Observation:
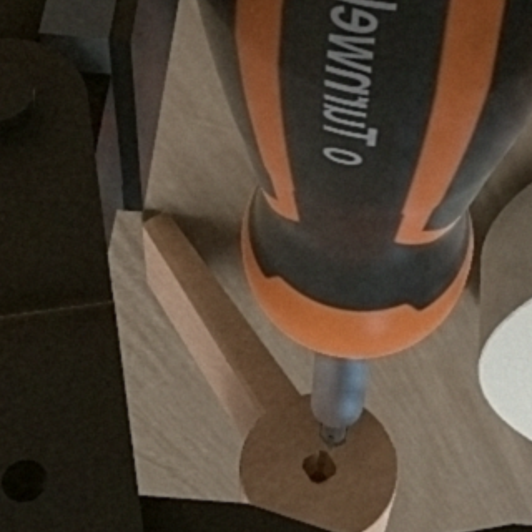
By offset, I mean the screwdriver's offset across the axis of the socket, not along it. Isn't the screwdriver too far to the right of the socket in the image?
Yes

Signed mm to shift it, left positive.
1.6 mm

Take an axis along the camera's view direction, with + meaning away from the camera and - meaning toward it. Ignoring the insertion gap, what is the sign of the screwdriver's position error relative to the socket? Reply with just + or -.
+

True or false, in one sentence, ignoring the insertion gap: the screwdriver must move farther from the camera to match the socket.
False, it must not move farther from the camera.
